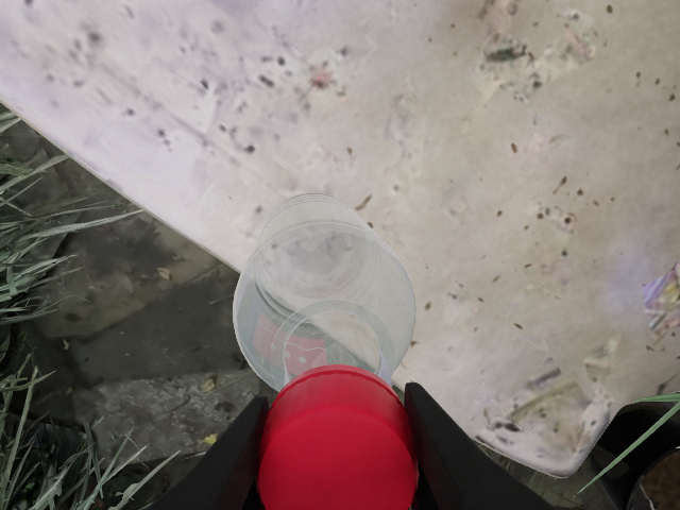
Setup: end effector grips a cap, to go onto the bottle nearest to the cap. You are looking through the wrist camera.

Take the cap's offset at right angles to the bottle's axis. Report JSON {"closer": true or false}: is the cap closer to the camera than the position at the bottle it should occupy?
{"closer": false}
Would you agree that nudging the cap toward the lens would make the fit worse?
No
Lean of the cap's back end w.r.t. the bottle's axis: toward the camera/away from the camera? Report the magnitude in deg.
Toward, 1°
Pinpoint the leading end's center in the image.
[337, 430]
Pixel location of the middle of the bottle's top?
[338, 388]
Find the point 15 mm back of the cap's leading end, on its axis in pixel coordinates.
[337, 473]
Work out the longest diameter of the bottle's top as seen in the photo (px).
109 px
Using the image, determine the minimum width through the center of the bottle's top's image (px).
99 px
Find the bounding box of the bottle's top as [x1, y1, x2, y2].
[284, 337, 391, 437]
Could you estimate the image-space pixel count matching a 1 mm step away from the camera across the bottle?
4.0
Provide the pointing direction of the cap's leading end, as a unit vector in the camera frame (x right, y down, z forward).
[0.00, -0.19, 0.98]
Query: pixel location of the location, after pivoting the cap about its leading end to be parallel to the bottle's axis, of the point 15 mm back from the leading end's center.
[343, 473]
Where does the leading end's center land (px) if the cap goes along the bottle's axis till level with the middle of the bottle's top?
[335, 418]
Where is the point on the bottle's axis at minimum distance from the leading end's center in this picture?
[339, 399]
